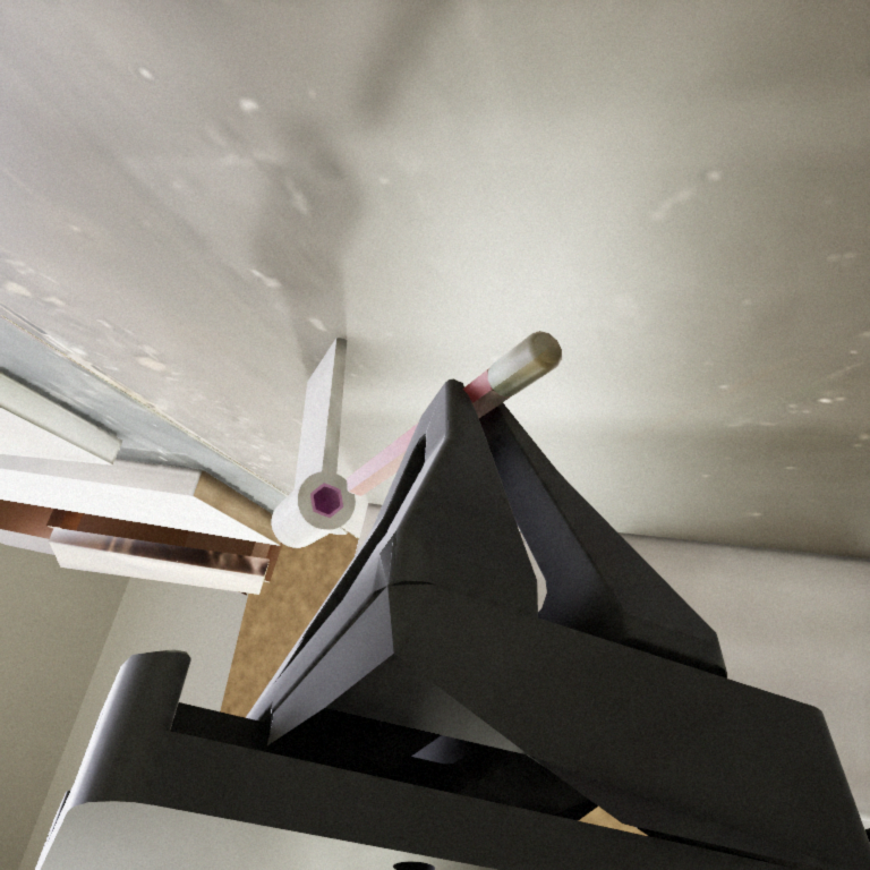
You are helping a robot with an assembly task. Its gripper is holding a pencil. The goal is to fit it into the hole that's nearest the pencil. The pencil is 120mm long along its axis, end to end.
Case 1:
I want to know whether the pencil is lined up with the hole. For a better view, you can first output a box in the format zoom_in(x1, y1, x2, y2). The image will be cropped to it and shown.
zoom_in(280, 420, 400, 540)
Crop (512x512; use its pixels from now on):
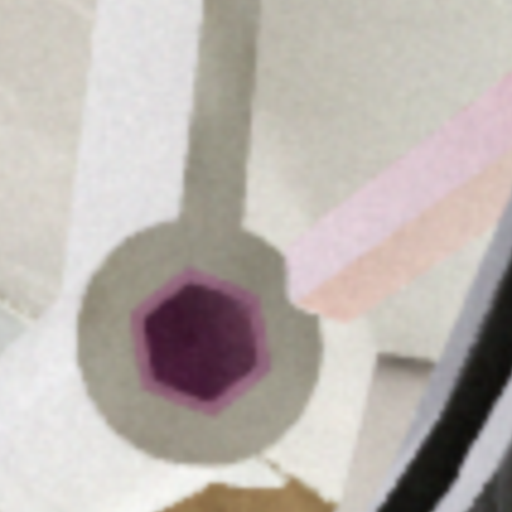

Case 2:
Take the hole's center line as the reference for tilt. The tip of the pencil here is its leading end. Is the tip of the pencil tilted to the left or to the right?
The tip is tilted to the left.

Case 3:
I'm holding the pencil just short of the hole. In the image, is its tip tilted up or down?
Down

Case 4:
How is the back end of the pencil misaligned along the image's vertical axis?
Tilted up

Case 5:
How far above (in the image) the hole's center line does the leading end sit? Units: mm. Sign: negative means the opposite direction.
-0.2
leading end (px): (294, 299)
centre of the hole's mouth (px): (200, 341)
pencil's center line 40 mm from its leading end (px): (478, 167)
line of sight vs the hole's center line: 17 deg
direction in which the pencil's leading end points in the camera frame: [-0.41, 0.29, 0.87]
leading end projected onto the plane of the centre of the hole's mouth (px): (227, 345)
